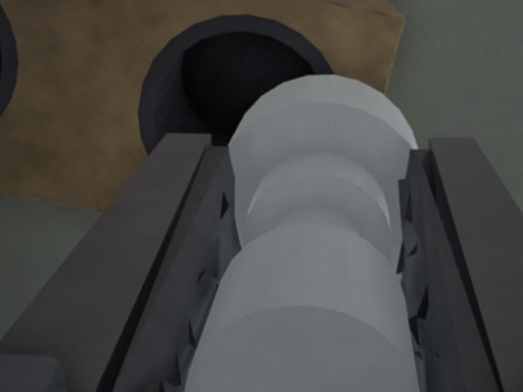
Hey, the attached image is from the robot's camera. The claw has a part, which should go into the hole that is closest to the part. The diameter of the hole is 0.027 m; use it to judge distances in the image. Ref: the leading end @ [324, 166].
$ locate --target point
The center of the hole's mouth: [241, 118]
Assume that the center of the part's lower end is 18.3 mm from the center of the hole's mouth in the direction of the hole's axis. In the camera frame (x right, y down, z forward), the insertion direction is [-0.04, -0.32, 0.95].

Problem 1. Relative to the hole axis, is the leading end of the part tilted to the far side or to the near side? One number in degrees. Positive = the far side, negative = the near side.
-1
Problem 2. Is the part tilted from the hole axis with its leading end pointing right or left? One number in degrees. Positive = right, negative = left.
+5
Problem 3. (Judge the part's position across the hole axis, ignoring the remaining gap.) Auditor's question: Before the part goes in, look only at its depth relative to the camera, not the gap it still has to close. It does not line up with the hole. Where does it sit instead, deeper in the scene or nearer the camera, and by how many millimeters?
Deeper in the scene, 1 mm
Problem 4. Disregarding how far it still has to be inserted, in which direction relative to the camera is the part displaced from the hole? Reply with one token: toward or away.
away
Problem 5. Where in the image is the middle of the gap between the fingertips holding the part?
[318, 211]
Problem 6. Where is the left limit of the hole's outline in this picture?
[152, 116]
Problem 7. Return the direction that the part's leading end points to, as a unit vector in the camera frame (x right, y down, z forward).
[0.05, -0.32, 0.94]
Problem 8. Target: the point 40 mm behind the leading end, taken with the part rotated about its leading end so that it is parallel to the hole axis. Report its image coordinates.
[350, 339]
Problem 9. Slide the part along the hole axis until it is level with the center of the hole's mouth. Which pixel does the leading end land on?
[317, 126]
